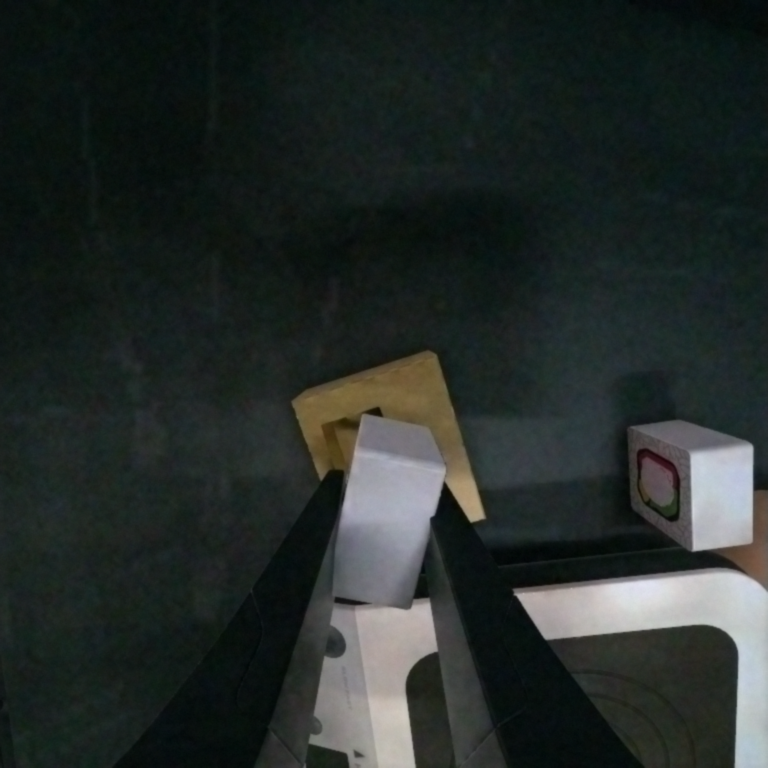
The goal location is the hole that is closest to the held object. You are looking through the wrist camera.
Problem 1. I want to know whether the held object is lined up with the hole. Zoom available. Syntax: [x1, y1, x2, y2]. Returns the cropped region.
[280, 310, 540, 570]
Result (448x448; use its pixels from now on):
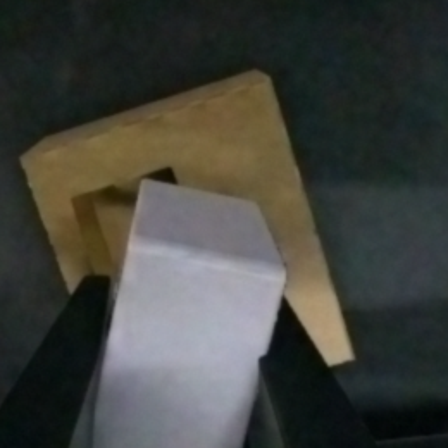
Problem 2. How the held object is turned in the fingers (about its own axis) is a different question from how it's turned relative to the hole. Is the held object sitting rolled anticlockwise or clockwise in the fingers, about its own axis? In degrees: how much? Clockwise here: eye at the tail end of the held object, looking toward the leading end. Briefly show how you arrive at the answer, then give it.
Across its leading end, its midline runs from [121, 273] to [233, 296]
Square in the fingers, that would run from [120, 284] to [234, 285]
So it's rolled about 12° clockwise
=> Clockwise, 12°
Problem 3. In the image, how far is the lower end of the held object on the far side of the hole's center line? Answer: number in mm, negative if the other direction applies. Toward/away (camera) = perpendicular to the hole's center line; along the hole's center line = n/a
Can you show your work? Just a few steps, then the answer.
Leading end at [177, 285], hole at [150, 268]
Gap along the axis ≈ 14.7 mm
Pushed straight in, it lands at [178, 255]
Its miss has a component of 14.9 px nearer to the camera
Scale that way ≈ 4.8 px/mm
Offset = 14.9 / 4.8 = 3.1 mm
=> -3.1
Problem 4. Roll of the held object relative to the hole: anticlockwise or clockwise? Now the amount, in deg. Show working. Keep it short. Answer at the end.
Across its leading end, its midline runs from [121, 273] to [233, 296]
Matched to the hole, that would run from [123, 301] to [232, 268]
So it's rolled about 30° clockwise
=> Clockwise, 30°
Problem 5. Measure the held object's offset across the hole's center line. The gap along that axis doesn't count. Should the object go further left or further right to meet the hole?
left
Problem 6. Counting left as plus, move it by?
5.3 mm
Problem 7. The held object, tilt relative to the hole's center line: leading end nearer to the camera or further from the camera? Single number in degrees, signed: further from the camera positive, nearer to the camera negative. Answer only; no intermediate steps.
-1
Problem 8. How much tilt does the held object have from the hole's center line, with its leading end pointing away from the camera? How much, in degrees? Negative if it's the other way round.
-1
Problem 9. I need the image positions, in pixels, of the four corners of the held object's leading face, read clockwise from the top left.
[142, 175], [257, 199], [210, 388], [101, 366]
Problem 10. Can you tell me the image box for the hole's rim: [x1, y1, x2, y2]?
[67, 165, 229, 365]
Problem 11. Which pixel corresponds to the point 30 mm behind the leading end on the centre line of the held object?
[178, 383]
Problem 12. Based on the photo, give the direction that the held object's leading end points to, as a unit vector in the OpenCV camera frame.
[-0.01, -0.17, 0.99]
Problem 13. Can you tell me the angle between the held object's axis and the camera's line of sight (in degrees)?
24°
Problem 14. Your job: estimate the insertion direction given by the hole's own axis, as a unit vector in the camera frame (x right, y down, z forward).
[0.00, -0.16, 0.99]
